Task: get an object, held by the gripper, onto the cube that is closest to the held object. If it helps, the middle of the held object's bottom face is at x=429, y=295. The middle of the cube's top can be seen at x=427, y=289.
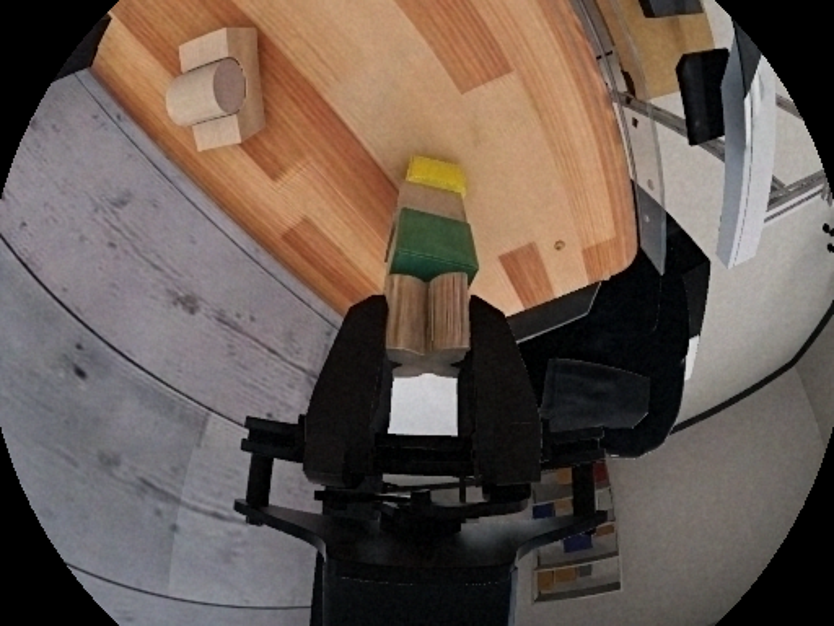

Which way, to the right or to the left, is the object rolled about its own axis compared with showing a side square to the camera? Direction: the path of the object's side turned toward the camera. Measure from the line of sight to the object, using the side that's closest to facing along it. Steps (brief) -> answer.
Across its leading end, its midline runs from x=392, y=296 to x=466, y=294
Square to the camera, that would run from x=391, y=293 to x=466, y=296
So it's rolled about 7° to the left
Answer: Left
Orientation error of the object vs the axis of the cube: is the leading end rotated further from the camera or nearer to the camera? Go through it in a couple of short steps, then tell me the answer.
Leading end at x=429, y=295
20 mm back along its center line: x=426, y=351
If it were straight, that would be at x=429, y=345
The difference has a component of 6.8 px further from the camera
At about 1.95 px/mm, that's 6.8 / 1.95 = 3.5 mm
Its back end leans asin(3.5 / 20) = 10° that way, so its leading end points nearer to the camera
Answer: Nearer
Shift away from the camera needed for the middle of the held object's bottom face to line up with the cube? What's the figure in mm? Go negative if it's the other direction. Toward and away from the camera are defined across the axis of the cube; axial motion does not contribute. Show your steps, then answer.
Leading end at x=429, y=295, cube at x=427, y=289
Gap along the axis ≈ 5.8 mm
Pushed straight on, it lands at x=429, y=283
Its miss has a component of 6.6 px nearer to the camera
Scale that way ≈ 2.09 px/mm
Offset = 6.6 / 2.09 = 3.2 mm
Answer: 3.2
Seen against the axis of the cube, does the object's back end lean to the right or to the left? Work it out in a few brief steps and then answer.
Leading end at x=429, y=295
20 mm back along its center line: x=426, y=351
If it were straight, that would be at x=429, y=345
The difference has a component of 2.7 px to the left
At about 3.45 px/mm, that's 2.7 / 3.45 = 0.8 mm
Its back end leans asin(0.8 / 20) = 2° that way, so its leading end points to the right
Answer: Left
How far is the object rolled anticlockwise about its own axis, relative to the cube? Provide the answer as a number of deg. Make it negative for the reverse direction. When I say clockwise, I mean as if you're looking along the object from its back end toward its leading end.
21
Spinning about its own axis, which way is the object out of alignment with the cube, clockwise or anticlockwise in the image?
It's out anticlockwise.
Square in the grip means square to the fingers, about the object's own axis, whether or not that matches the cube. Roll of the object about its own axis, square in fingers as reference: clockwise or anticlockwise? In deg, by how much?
7° anticlockwise
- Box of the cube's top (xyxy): [380, 248, 481, 322]
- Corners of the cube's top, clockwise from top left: x=395, y=248, x=481, y=267, x=452, y=322, x=380, y=309
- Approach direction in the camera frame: [0.02, -0.75, 0.66]
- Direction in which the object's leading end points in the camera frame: [0.06, -0.85, 0.52]
